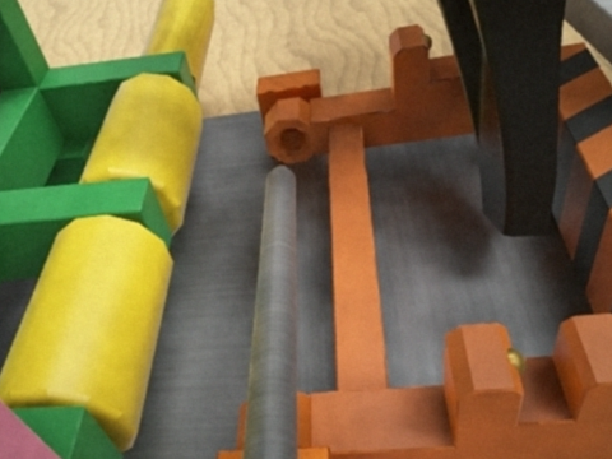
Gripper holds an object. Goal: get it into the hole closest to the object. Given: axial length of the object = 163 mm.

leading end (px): (281,170)
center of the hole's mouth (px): (292,141)
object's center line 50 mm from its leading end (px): (275,316)
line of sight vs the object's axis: 24°
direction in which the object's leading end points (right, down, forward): [0.03, -0.54, 0.84]
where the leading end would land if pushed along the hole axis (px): (283,117)
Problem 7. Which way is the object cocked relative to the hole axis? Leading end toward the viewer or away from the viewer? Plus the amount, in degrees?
away, 14°
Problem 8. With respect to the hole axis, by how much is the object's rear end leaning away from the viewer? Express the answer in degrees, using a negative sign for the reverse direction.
-14
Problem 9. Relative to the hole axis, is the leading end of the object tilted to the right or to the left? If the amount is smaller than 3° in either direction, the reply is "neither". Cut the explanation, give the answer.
neither
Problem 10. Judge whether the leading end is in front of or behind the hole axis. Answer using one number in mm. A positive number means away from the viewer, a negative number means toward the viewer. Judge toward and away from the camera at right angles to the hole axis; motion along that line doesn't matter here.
-7
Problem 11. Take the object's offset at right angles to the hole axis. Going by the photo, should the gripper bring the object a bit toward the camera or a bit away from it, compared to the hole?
A bit away from the camera, 7 mm.
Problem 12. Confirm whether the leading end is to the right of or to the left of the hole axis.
left
